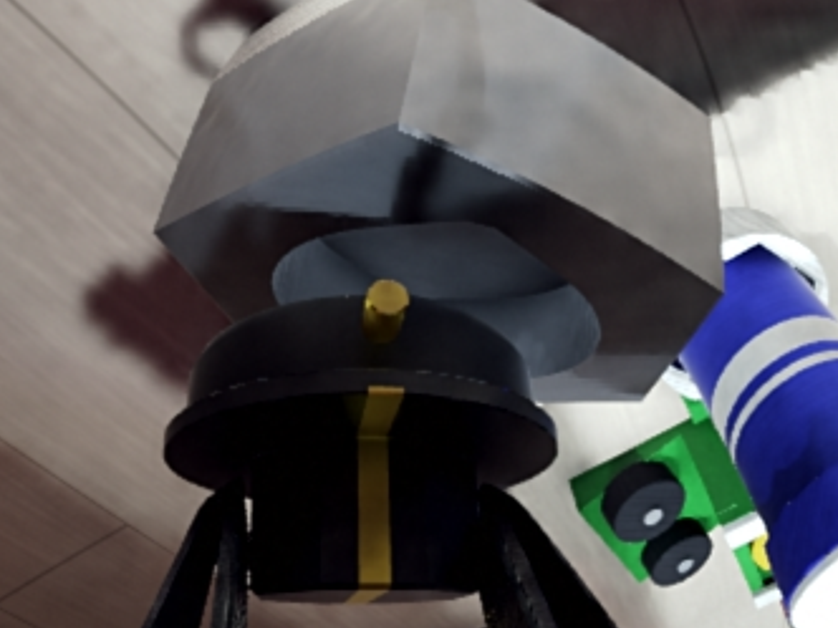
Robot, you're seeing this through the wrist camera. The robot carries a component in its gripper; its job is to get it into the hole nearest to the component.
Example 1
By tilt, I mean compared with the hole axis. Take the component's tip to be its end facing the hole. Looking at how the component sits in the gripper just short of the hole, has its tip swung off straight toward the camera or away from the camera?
Its tip has swung 5° away from the camera.
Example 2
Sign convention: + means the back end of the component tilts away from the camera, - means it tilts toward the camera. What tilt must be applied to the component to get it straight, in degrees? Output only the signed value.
+5
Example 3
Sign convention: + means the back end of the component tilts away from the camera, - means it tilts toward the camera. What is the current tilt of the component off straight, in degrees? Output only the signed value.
-5
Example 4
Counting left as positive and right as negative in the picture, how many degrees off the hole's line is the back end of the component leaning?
-12°
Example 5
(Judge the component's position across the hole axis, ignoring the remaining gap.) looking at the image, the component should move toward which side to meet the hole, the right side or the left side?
the right side
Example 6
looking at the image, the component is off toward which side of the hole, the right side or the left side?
the left side
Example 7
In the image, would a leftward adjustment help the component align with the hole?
No
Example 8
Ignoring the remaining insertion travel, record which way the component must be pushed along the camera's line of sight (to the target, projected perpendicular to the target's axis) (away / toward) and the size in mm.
Away, 15.1 mm
